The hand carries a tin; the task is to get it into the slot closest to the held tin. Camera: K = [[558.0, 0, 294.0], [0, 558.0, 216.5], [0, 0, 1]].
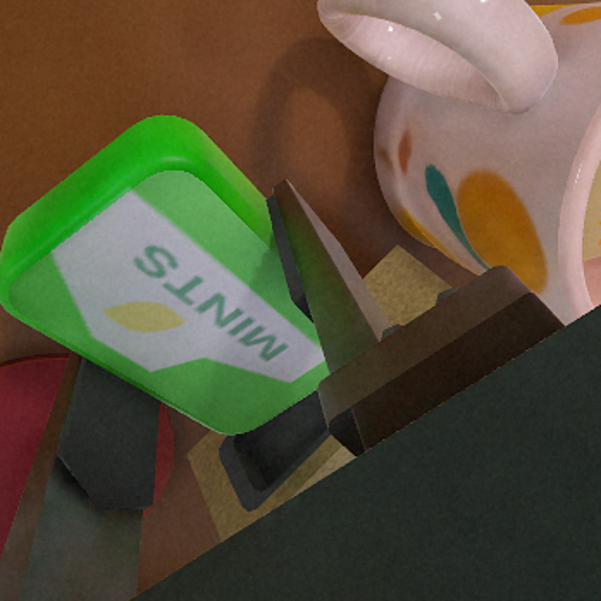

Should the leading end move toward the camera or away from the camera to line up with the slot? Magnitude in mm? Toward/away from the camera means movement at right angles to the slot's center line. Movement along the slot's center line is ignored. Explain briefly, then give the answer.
Leading end at [299, 371], slot at [307, 404]
Gap along the axis ≈ 12.5 mm
Pushed straight in, it lands at [321, 387]
Its miss has a component of 2.4 px toward the camera
Scale that way ≈ 2.66 px/mm
Offset = 2.4 / 2.66 = 0.9 mm
Answer: away, 0.9 mm
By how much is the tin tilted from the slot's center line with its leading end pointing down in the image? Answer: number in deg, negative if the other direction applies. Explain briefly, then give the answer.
Leading end at [299, 371]
50 mm back along its center line: [187, 282]
If it were straight, that would be at [187, 288]
The difference has a component of 4.7 px up in the image
At about 4.34 px/mm, that's 4.7 / 4.34 = 1.1 mm
Its back end leans asin(1.1 / 50) = 1° that way, so its leading end points down in the image
Answer: 1
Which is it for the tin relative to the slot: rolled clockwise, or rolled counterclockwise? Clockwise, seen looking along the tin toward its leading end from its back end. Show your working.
Across its leading end, its midline runs from [241, 409] to [359, 332]
Matched to the slot, that would run from [246, 423] to [351, 320]
So it's rolled about 14° clockwise
Answer: clockwise
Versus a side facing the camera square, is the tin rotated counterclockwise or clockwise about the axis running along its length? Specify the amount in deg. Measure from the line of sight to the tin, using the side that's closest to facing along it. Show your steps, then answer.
Across its leading end, its midline runs from [241, 409] to [359, 332]
Square to the camera, that would run from [254, 433] to [342, 312]
So it's rolled about 26° clockwise
Answer: clockwise, 26 degrees
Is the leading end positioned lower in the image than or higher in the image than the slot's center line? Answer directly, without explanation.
higher
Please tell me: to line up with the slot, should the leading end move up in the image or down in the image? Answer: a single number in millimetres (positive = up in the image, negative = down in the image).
-6.3
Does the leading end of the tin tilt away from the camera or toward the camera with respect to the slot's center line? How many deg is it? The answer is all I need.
toward, 2 degrees
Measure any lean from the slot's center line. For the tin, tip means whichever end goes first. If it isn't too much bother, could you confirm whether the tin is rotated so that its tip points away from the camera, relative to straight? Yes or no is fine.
No
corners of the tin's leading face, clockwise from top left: [236, 383], [348, 308], [371, 357], [247, 437]
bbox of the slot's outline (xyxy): [230, 319, 392, 498]
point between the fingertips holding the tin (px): [209, 290]
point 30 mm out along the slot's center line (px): [250, 364]
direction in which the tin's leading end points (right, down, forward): [0.54, 0.59, 0.60]
